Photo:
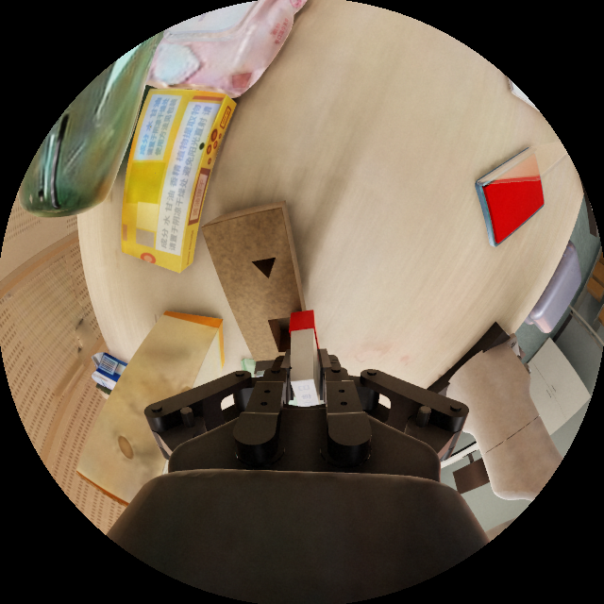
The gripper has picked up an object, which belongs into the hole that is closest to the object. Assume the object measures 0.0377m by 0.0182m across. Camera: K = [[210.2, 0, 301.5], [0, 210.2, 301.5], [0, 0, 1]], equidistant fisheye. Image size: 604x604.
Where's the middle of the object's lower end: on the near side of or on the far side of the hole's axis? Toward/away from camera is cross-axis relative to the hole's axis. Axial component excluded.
Near side

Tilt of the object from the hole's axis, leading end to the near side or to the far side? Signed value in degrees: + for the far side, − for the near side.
4

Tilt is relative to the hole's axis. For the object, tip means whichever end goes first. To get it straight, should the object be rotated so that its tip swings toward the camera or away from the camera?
Toward the camera

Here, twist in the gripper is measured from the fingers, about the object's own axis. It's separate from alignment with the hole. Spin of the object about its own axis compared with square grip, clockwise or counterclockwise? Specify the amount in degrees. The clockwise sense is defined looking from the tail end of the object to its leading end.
Counterclockwise, 8°

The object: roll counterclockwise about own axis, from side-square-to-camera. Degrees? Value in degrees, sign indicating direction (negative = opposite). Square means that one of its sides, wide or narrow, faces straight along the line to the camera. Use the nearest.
9

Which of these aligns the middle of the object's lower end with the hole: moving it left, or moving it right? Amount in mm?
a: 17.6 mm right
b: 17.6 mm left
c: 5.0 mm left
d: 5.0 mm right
b

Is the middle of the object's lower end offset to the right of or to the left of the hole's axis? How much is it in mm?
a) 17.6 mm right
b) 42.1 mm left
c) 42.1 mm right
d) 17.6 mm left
a

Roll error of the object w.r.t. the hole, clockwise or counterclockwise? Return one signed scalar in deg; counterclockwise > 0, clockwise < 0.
1

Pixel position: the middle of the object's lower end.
(305, 330)

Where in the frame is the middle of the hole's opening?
(284, 336)

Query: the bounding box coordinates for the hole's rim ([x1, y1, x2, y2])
[267, 316, 300, 352]

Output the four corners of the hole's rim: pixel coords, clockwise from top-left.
(267, 319), (291, 316), (300, 350), (278, 352)

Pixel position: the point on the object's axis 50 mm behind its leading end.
(306, 378)

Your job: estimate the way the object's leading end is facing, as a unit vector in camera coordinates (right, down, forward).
[0.01, -0.50, 0.86]

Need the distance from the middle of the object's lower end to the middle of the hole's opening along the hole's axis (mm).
3.7 mm

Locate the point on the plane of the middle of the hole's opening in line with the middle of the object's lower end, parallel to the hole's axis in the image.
(305, 327)

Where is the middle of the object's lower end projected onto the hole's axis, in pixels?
(284, 339)

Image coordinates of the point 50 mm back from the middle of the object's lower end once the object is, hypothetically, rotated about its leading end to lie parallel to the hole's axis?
(307, 381)
